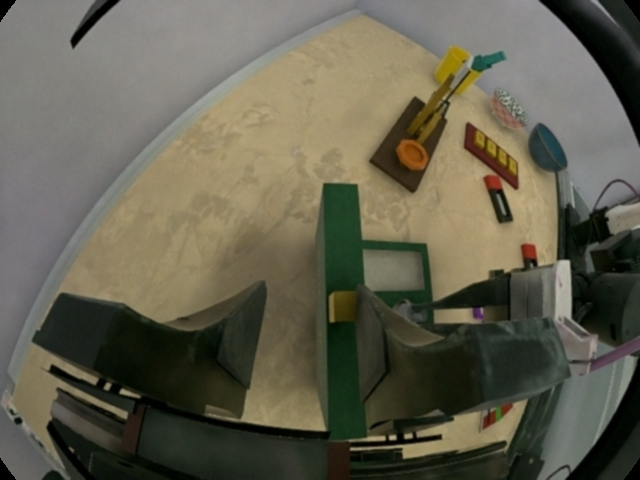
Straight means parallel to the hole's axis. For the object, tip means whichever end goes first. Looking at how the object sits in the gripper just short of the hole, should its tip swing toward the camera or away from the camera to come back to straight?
Its tip should swing 24° away from the camera.

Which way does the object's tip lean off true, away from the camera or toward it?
Toward

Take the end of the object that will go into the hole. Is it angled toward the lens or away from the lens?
Toward the lens

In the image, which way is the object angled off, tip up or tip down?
Tip up

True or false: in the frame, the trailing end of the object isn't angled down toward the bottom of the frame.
False

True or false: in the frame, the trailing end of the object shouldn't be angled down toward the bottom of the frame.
True

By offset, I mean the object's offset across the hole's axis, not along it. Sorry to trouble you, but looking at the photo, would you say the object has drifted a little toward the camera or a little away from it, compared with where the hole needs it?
toward

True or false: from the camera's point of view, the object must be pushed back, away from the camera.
True

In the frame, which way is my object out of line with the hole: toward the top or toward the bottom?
bottom

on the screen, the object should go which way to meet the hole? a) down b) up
b
